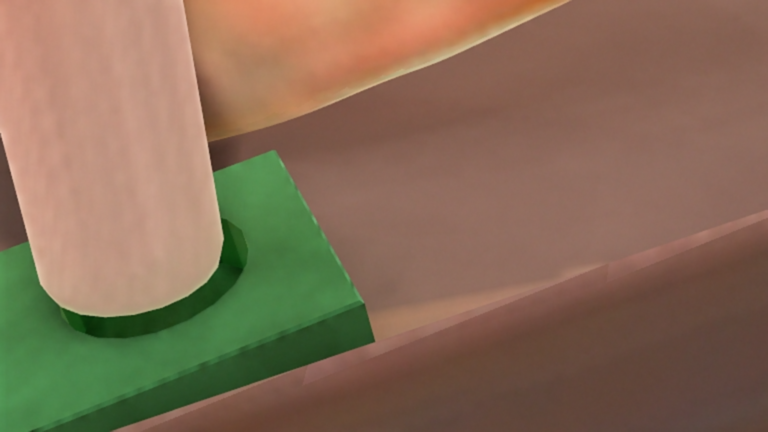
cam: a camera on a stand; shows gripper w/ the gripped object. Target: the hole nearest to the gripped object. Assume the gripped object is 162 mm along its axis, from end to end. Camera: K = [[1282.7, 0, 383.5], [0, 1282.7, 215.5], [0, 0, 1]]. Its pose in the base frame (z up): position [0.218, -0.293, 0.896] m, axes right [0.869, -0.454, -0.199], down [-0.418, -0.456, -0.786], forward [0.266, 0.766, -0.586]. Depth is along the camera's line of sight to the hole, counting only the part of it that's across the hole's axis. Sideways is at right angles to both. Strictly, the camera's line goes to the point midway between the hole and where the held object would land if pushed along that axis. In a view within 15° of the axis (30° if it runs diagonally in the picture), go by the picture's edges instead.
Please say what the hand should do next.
Swing the gripped object's tail end 9 degrees left and 3 degrees towards the camera, pivoting on its lower end. Move the gripped object 3.0 mm right. Then slide it straight in.
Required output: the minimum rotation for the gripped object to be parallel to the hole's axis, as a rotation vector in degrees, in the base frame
[2, -9, 0]
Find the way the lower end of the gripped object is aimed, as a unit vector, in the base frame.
[-0.15, -0.04, -0.99]
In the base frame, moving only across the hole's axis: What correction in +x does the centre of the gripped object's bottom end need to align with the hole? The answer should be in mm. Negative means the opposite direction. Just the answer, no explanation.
3.0
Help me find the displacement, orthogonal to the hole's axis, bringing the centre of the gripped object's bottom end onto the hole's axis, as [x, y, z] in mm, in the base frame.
[3.0, -0.4, 0.0]
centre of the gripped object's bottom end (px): (134, 268)
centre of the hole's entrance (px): (153, 272)
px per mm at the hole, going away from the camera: 3.0
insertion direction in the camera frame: [0.20, 0.79, 0.59]
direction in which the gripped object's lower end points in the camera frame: [0.08, 0.86, 0.51]
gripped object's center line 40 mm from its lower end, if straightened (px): (61, 90)
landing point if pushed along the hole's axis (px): (138, 278)
